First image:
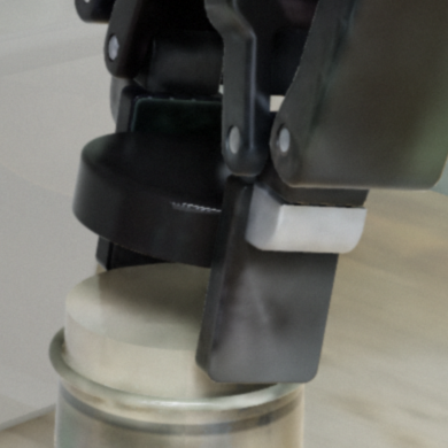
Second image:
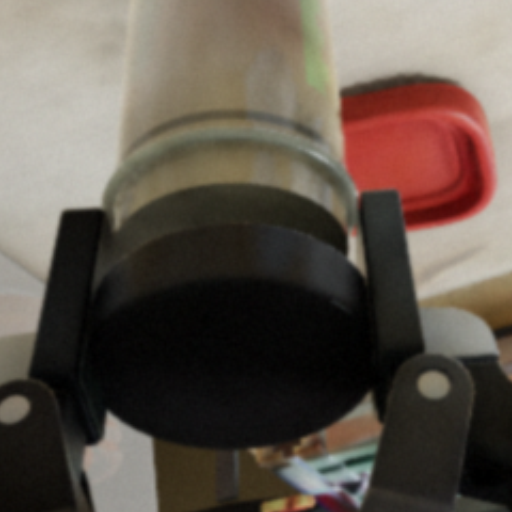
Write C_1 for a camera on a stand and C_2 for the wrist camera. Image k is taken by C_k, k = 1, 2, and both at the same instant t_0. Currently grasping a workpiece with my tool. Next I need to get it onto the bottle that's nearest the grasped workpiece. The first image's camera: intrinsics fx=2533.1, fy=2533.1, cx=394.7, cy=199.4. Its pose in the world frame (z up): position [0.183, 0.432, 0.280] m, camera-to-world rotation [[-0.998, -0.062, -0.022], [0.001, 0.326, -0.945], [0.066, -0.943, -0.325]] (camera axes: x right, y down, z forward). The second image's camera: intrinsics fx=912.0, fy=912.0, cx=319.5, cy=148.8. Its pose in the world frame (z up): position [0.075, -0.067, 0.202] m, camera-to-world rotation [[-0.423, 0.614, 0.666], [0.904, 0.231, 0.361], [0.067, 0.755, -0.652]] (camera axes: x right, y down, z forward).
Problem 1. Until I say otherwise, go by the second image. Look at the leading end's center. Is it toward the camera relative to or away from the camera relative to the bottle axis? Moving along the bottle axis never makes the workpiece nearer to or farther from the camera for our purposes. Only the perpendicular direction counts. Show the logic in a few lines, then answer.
The second image: leading end at (234, 319), bottle at (232, 256)
The first image: leading end at (203, 227), bottle at (184, 304)
Let g be the gap along the axis, d the offset away from the second image's camera, and s the offset to the right in the second image
s ≈ 0.4 mm
In the second image it looks 11.1 mm out along the axis: 0.83 g + 0.56 d = 11.1
In the first image it looks 2.9 mm across the axis (right is positive): -0.95 d + 0.3 s = 2.9
Solving: g = 15.3 mm, d = -2.9 mm
So: toward

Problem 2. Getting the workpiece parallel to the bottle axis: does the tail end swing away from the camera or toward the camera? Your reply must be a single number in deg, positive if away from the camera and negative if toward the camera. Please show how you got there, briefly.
Leading end at (234, 319)
10 mm back along its center line: (234, 366)
If it were straight, that would be at (235, 370)
The difference has a component of 3.7 px toward the camera
At about 2.79 px/mm, that's 3.7 / 2.79 = 1.3 mm
Its tail end leans asin(1.3 / 10) = 7° that way, so its leading end points away from the camera
So: 7
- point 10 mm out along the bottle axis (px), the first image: (186, 255)
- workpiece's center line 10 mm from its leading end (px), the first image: (212, 177)
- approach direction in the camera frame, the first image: [-0.07, 0.94, 0.33]
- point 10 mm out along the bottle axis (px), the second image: (232, 301)
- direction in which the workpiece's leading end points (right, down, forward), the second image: [-0.06, -0.66, 0.75]
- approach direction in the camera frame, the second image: [-0.07, -0.75, 0.65]
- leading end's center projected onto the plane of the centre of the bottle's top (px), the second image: (234, 247)
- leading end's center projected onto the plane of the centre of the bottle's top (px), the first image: (200, 304)
